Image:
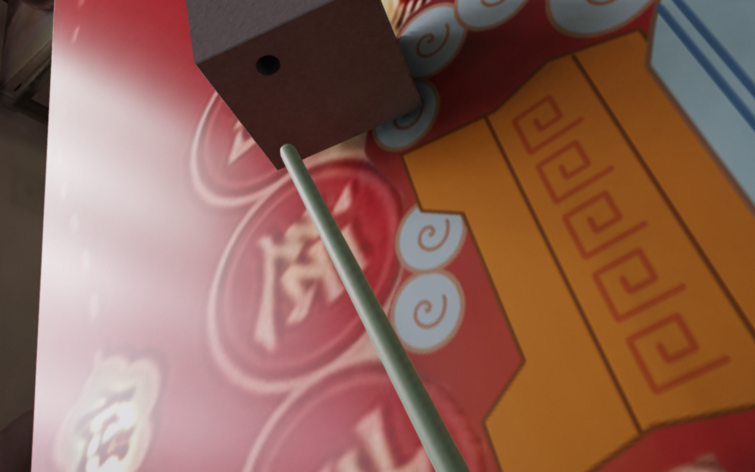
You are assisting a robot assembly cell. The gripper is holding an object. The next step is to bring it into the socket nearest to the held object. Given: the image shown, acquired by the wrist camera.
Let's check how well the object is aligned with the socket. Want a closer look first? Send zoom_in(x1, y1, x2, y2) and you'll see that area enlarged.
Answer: zoom_in(140, 0, 460, 320)
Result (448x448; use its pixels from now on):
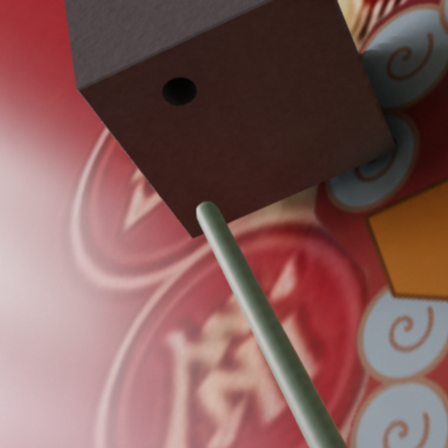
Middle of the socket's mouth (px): (179, 91)
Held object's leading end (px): (204, 206)
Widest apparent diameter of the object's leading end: 22 px
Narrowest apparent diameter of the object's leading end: 15 px
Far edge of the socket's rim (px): (182, 105)
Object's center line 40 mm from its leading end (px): (300, 392)
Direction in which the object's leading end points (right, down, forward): [-0.42, -0.73, 0.54]
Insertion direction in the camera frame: [-0.24, -0.79, 0.57]
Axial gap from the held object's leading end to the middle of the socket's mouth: 33.8 mm
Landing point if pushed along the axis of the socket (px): (174, 77)

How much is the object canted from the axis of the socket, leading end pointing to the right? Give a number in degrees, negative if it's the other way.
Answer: -10

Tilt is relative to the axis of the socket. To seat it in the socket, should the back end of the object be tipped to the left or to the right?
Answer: left

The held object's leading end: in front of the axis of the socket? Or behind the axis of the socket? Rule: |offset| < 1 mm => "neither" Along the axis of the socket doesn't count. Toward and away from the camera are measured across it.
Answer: In front

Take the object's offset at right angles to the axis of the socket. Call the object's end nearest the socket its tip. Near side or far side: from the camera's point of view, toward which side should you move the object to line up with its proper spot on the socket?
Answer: Far side
